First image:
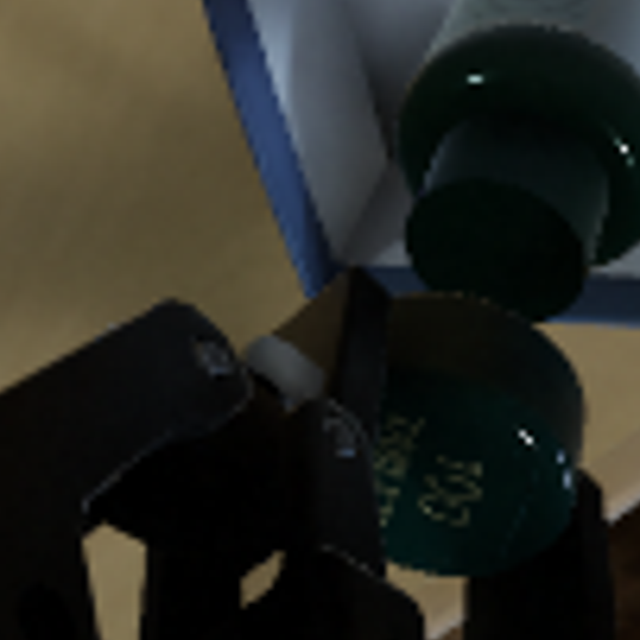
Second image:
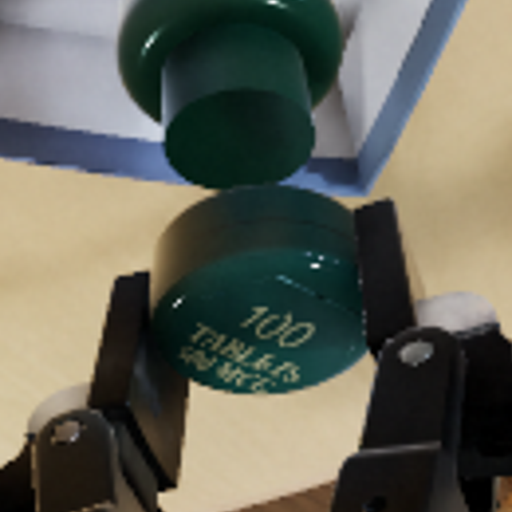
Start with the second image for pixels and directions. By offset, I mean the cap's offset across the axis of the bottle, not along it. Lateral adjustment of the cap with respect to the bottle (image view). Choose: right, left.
Left
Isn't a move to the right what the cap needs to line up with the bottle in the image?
No
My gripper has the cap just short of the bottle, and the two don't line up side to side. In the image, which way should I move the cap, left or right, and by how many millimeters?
Left, 2 mm
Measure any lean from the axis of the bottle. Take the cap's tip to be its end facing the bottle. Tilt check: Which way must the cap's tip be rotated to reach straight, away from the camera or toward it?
The tip must be rotated 5.4° toward the camera.
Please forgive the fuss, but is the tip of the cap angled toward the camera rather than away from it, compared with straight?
No
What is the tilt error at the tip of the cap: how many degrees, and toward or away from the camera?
5.4° away from the camera
